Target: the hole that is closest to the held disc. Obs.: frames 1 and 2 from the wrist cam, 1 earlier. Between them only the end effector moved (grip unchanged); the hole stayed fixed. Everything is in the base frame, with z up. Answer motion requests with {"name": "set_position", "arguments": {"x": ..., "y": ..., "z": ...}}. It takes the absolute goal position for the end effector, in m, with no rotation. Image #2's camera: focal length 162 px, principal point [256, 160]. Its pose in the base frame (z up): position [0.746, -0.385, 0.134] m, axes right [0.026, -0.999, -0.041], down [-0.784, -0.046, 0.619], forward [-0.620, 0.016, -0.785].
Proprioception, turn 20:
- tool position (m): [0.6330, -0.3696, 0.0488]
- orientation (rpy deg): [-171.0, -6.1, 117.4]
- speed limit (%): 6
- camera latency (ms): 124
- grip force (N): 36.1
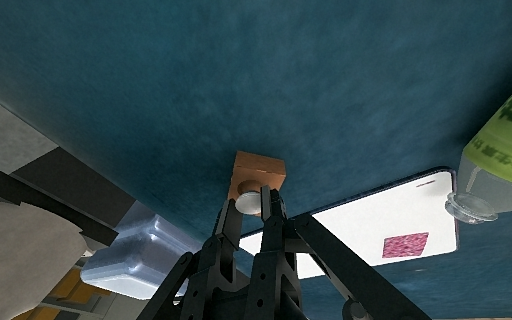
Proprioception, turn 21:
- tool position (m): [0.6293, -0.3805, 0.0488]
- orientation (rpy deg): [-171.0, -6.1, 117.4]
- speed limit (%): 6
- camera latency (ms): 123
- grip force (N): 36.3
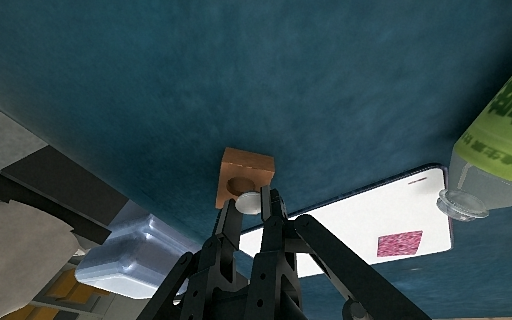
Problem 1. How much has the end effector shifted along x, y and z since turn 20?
[-0.0037, -0.0109, 0.0000]

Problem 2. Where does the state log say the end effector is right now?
[0.6293, -0.3805, 0.0488]
